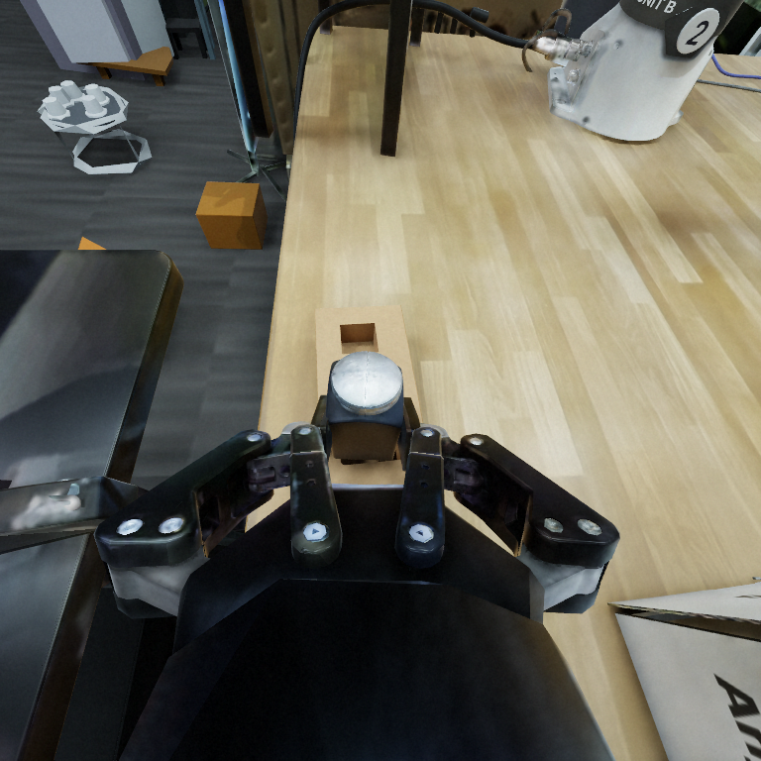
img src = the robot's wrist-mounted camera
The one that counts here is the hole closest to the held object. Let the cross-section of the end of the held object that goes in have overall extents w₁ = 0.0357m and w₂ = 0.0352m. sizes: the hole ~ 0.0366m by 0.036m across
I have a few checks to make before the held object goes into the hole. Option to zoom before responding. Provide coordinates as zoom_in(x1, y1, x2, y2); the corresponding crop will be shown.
zoom_in(280, 360, 410, 490)
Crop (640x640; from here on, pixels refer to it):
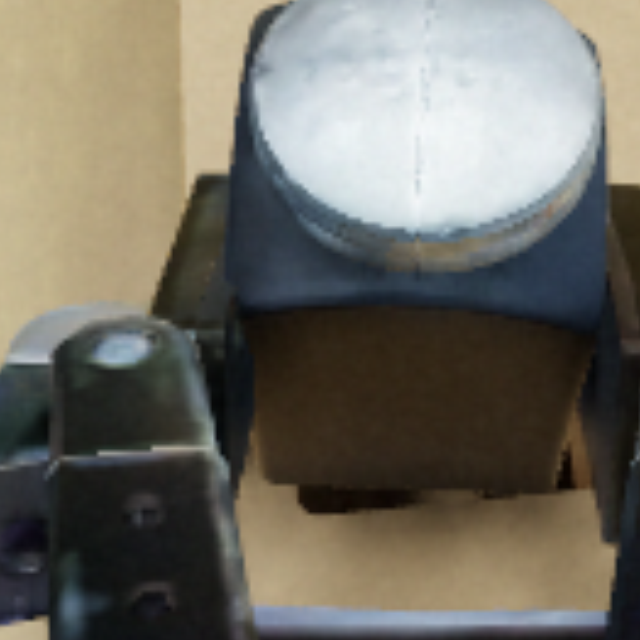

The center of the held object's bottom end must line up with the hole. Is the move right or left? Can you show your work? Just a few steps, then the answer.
Lower end at (413, 353), hole at (437, 360)
Gap along the axis ≈ 1.1 mm
Pushed straight in, it lands at (413, 356)
Its miss has a component of 24.0 px left
Scale that way ≈ 8.08 px/mm
Offset = 24.0 / 8.08 = 3.0 mm
So: Right

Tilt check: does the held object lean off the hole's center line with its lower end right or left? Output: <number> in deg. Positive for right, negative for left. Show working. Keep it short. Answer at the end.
Lower end at (413, 353)
50 mm back along its center line: (428, 168)
If it were straight, that would be at (425, 174)
The difference has a component of 2.1 px right
At about 10.31 px/mm, that's 2.1 / 10.31 = 0.2 mm
Its tail end leans asin(0.2 / 50) = 0° that way
So: 0

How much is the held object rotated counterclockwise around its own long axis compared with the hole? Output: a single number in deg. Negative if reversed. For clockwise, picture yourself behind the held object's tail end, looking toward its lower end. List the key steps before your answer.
Across its lower end, its midline runs from (269, 347) to (556, 358)
Matched to the hole, that would run from (269, 365) to (555, 340)
So it's rolled about 8° clockwise
So: -8
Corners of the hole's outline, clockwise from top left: (280, 240), (563, 217), (604, 487), (298, 517)
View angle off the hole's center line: 20°
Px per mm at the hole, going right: 8.1
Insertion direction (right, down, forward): [-0.07, 0.48, 0.87]
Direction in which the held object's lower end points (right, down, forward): [-0.07, 0.49, 0.87]
